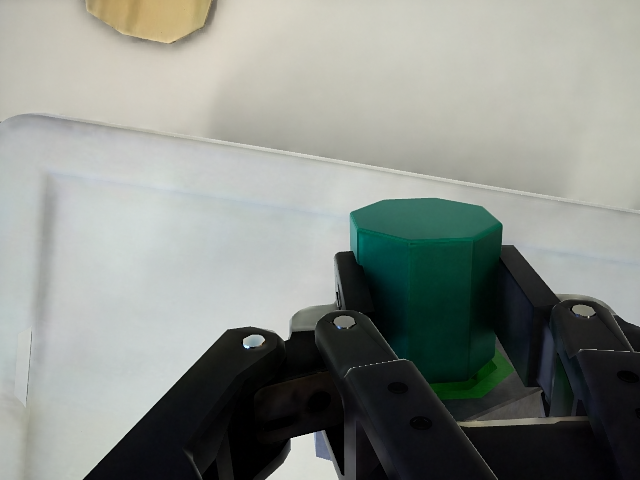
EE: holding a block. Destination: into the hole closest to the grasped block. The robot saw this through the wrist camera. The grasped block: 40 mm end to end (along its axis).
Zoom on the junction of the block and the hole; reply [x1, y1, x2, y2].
[280, 140, 610, 470]
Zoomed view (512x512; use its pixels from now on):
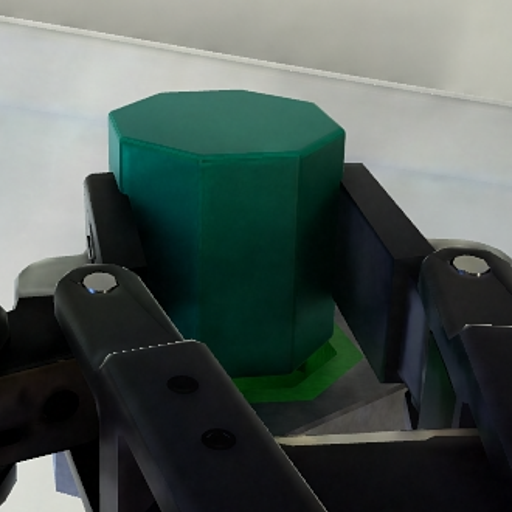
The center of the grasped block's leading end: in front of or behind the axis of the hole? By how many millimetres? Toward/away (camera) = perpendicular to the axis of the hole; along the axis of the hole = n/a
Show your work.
Leading end at (218, 324), hole at (217, 337)
Gap along the axis ≈ 1.9 mm
Pushed straight in, it lands at (217, 334)
Its miss has a component of 3.9 px away from the viewer
Scale that way ≈ 2.33 px/mm
Offset = 3.9 / 2.33 = 1.7 mm
Answer: Behind, 1.7 mm
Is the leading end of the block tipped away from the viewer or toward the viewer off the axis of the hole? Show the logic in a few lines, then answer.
Leading end at (218, 324)
30 mm back along its center line: (221, 172)
If it were straight, that would be at (223, 168)
The difference has a component of 4.1 px toward the viewer
At about 1.51 px/mm, that's 4.1 / 1.51 = 2.7 mm
Its back end leans asin(2.7 / 30) = 5° that way, so its leading end points away from the viewer
Answer: Away
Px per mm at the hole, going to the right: 5.5
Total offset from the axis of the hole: 1.7 mm
